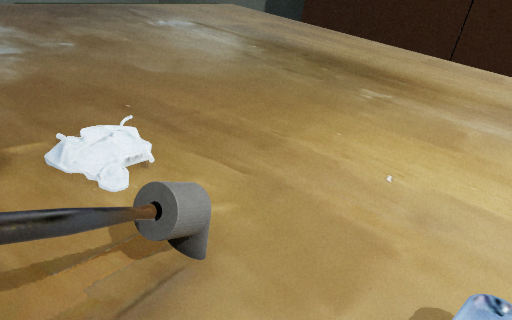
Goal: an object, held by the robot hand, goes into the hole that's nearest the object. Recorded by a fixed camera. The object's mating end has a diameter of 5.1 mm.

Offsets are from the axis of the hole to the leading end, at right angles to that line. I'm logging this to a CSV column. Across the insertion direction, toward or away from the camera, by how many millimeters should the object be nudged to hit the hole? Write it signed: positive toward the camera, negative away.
-4.8

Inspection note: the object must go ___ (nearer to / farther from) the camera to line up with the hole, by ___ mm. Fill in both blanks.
Farther from, 4.8 mm

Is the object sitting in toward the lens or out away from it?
in
